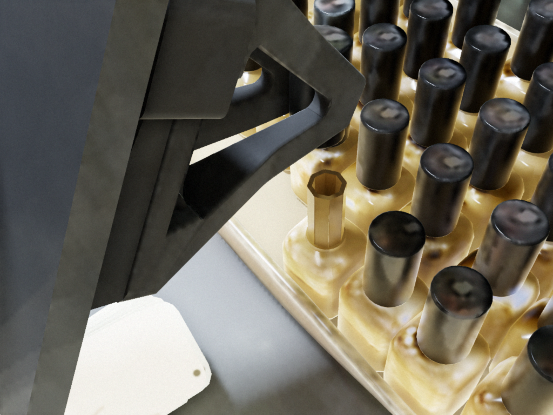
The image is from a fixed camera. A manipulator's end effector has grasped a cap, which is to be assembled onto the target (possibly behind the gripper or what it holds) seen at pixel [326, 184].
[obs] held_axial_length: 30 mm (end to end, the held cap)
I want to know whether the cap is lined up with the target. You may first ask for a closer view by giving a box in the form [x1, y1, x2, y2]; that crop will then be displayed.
[240, 90, 390, 240]
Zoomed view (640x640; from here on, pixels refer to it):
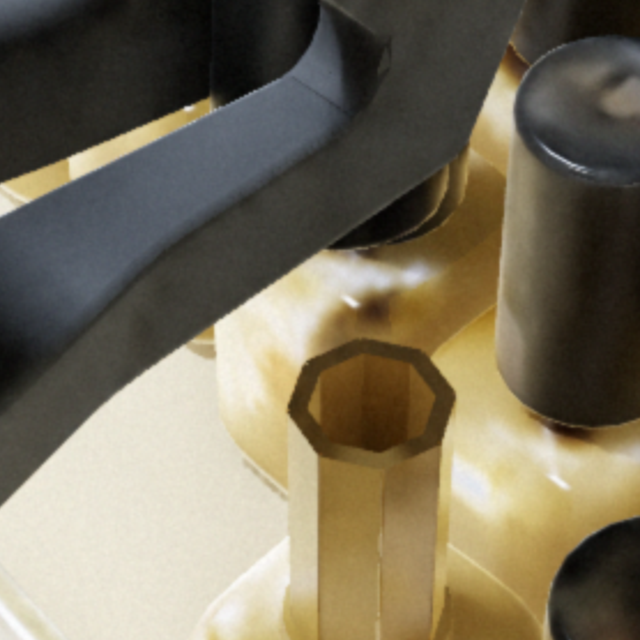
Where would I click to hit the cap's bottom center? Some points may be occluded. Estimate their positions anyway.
[328, 183]
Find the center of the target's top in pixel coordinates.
[371, 402]
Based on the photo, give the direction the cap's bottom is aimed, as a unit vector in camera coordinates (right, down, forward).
[0.00, 0.72, 0.70]
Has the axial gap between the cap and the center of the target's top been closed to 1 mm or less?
no
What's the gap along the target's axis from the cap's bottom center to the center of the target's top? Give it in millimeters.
16.3 mm
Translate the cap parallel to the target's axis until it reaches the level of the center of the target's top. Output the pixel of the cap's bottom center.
[328, 342]
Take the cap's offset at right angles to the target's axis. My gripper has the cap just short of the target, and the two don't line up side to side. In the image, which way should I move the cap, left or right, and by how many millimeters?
Right, 3.1 mm
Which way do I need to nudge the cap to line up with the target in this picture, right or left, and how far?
Right, 3.1 mm
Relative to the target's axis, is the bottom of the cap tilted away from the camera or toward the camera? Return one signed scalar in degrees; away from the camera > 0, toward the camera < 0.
-9
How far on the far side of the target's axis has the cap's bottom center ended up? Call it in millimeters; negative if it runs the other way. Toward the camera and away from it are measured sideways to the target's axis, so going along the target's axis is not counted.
5.4
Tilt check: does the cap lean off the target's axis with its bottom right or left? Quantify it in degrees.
2 deg left
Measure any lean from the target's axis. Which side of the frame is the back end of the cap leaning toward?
Right
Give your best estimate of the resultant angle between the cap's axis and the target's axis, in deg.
9
